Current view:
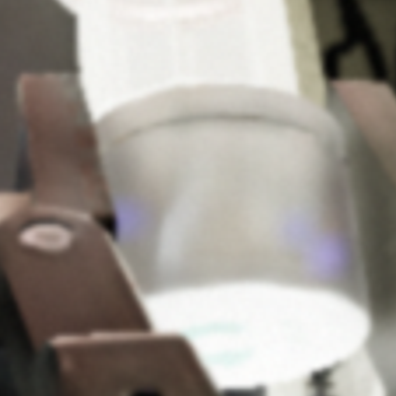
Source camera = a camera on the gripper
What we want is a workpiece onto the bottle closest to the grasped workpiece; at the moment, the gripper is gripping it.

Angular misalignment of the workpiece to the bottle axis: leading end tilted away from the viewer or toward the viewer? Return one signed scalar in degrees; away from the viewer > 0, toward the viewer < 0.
+4
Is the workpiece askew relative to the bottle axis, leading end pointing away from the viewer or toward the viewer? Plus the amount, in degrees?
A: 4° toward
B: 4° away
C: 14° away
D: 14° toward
B
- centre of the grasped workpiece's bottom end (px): (208, 149)
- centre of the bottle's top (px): (191, 126)
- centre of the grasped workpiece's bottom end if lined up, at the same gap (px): (195, 159)
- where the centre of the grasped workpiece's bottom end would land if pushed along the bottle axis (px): (204, 116)
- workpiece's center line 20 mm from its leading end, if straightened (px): (229, 319)
